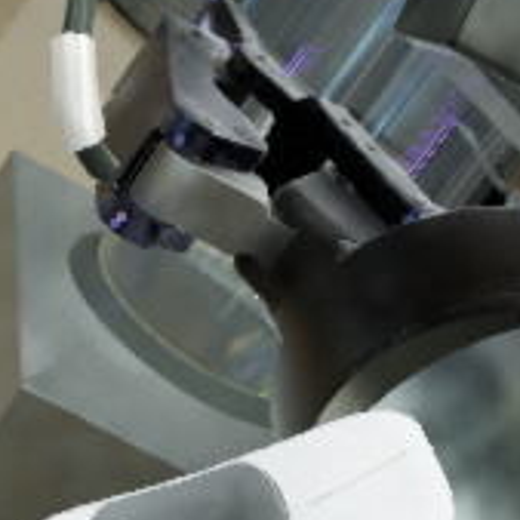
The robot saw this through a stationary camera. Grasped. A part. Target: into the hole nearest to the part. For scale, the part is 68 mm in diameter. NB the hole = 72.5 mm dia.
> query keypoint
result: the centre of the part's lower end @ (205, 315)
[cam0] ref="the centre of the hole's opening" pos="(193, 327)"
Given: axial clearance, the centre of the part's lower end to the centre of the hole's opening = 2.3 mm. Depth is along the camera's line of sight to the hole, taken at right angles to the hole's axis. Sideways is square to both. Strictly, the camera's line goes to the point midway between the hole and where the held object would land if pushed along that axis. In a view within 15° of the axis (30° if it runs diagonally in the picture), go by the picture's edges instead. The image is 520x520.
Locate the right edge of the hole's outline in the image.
(313, 416)

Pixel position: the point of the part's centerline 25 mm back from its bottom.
(261, 238)

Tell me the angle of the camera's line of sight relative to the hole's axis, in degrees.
68.3

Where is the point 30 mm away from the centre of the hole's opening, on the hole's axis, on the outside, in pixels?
(262, 234)

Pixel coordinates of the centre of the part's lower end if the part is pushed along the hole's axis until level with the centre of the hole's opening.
(200, 322)

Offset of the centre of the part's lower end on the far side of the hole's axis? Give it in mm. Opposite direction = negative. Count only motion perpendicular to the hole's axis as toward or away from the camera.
+5.5

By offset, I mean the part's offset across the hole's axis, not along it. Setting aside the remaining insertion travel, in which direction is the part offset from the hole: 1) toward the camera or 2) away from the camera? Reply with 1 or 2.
2

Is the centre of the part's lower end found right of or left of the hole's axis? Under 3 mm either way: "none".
none

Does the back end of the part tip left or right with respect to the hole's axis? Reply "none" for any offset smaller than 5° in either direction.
none

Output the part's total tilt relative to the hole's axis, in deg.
0.8
